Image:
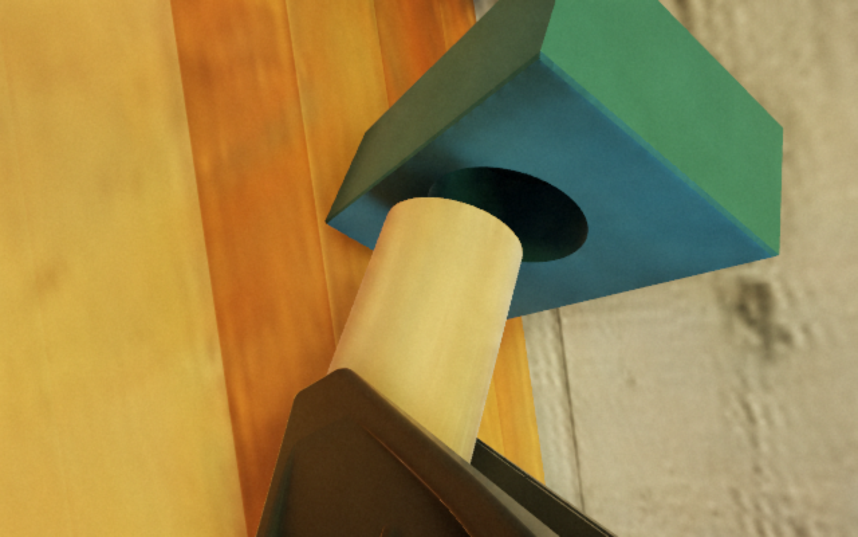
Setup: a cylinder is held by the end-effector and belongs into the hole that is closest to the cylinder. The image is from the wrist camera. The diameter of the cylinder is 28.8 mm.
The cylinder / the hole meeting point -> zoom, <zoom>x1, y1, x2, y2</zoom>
<zoom>330, 20, 700, 390</zoom>
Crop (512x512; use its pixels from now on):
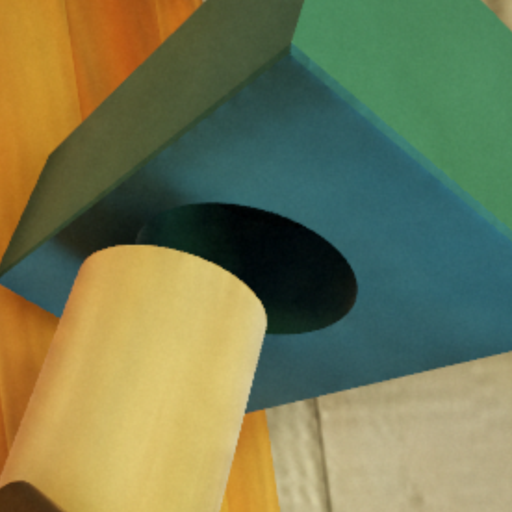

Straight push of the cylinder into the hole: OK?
Not yet. Move the cylinder 9.0 mm right and 2.3 mm toward the camera. Then push it straight in.
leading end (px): x=172, y=299
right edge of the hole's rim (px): x=351, y=308
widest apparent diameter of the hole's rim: 227 px
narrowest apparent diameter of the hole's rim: 122 px
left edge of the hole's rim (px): x=135, y=244
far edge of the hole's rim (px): x=223, y=325
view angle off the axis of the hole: 58 deg
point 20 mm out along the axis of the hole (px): x=208, y=394
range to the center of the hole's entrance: 11.6 cm
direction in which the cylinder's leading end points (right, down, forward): [0.29, -0.87, 0.41]
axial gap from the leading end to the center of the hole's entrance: 6.0 mm
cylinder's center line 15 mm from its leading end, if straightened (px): x=142, y=388
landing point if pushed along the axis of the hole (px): x=182, y=266
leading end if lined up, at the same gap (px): x=232, y=309
